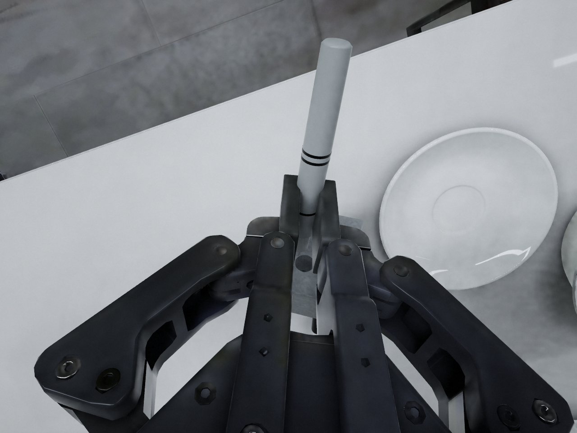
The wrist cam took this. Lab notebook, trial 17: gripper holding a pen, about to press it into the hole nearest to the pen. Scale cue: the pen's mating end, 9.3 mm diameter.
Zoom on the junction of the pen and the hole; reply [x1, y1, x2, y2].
[260, 200, 360, 300]
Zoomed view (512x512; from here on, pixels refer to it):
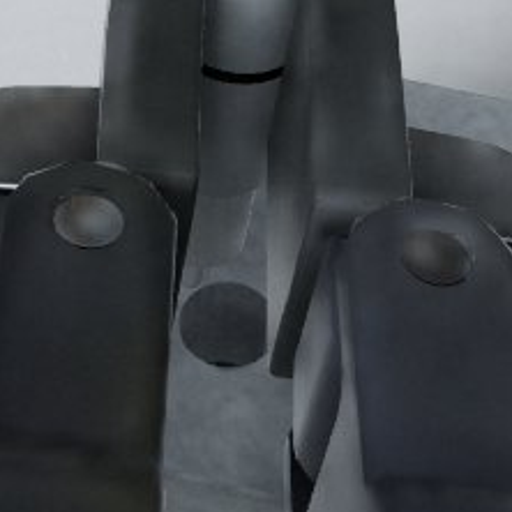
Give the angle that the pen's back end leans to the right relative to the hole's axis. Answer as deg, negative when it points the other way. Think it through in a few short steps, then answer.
Leading end at (188, 284)
30 mm back along its center line: (226, 62)
If it were straight, that would be at (199, 104)
The difference has a component of 23.1 px to the right
At about 11.3 px/mm, that's 23.1 / 11.3 = 2.0 mm
Its back end leans asin(2.0 / 30) = 4° that way, so its leading end points to the left
=> +4
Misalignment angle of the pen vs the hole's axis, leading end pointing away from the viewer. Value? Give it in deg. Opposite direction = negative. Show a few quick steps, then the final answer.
If it were straight, the pen would be seen about 31° from end-on
It's seen about 42° from end-on
Its back end leans 42 - 31 = 11° away from the viewer, so its leading end points toward the viewer
=> -11
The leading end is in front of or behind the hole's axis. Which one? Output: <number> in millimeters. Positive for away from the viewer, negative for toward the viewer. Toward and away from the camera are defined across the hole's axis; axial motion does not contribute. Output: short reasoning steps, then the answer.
Leading end at (188, 284), hole at (227, 324)
Gap along the axis ≈ 6.2 mm
Pushed straight in, it lands at (186, 315)
Its miss has a component of 5.1 px away from the viewer
Scale that way ≈ 8.35 px/mm
Offset = 5.1 / 8.35 = 0.6 mm
=> +0.6
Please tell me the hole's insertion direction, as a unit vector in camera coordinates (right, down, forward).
[-0.01, 0.62, 0.79]
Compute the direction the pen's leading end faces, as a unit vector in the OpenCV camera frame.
[-0.10, 0.74, 0.66]
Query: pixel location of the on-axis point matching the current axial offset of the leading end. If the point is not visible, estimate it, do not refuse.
(231, 293)
